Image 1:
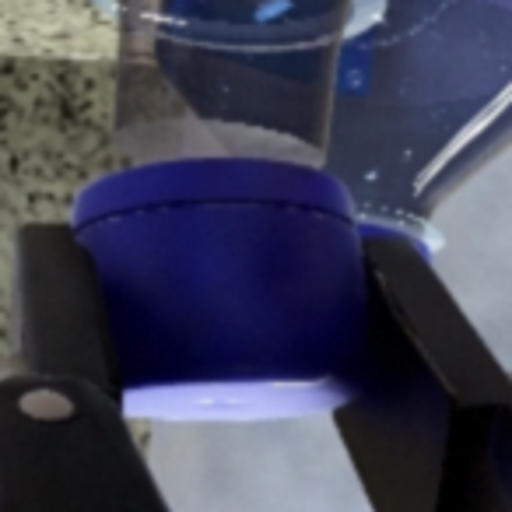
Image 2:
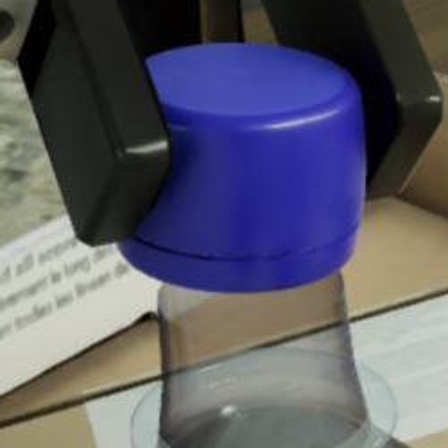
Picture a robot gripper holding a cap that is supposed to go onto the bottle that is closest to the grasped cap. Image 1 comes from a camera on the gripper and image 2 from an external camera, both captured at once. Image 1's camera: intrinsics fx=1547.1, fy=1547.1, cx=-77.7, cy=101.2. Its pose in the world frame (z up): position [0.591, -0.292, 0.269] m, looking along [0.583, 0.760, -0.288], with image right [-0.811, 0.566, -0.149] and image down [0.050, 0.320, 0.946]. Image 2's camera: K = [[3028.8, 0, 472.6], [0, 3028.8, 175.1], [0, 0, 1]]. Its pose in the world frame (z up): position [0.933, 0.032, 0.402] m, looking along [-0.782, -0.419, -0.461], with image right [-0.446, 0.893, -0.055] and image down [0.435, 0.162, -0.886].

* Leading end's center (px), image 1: [209, 196]
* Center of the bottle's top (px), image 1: [216, 152]
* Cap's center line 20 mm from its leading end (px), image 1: [218, 385]
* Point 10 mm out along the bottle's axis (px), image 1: [207, 242]
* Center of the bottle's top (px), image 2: [250, 288]
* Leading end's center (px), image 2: [237, 247]
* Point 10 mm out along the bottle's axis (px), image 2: [243, 216]
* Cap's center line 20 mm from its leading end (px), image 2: [239, 92]
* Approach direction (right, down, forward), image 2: [0.06, 0.89, 0.46]
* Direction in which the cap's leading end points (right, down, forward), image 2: [-0.04, 0.93, 0.37]
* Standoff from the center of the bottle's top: 5.3 mm
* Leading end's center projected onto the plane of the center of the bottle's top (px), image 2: [241, 285]
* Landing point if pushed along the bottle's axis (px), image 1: [213, 148]
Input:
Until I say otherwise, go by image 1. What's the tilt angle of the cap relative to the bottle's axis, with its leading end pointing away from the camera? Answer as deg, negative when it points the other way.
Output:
1.3
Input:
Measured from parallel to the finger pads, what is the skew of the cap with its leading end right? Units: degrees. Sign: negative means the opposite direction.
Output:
-0.9
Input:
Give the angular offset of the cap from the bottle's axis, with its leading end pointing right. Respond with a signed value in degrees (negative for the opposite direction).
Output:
-8.0
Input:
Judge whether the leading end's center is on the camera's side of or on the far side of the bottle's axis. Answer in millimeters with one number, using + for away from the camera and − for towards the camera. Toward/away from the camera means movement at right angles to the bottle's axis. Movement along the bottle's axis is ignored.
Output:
-1.5
